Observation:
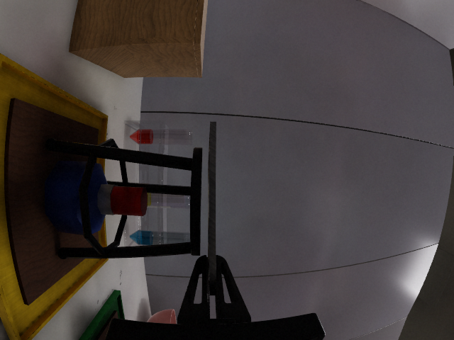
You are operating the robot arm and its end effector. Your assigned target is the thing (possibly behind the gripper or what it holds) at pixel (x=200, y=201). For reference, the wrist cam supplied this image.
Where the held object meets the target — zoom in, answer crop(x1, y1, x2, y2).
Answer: crop(60, 70, 320, 330)
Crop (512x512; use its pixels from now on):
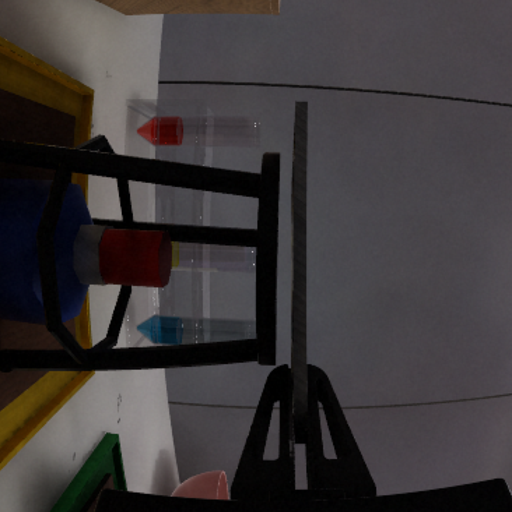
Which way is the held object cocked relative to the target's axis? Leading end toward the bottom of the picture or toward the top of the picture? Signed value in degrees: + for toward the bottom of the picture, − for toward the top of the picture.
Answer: 1
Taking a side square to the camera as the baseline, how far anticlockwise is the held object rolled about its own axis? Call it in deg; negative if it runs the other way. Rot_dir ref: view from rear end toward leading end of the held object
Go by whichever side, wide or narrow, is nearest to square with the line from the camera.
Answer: -2
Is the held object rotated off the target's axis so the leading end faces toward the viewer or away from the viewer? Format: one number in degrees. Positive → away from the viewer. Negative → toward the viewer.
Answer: 1
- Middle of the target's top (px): (277, 259)
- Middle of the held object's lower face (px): (291, 275)
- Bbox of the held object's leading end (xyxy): [291, 101, 295, 444]
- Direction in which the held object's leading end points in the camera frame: [-1.00, -0.01, -0.09]
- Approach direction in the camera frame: [-0.99, -0.03, -0.11]
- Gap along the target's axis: 0.71 cm
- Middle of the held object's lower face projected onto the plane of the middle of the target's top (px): (277, 275)
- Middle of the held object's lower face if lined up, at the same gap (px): (293, 259)
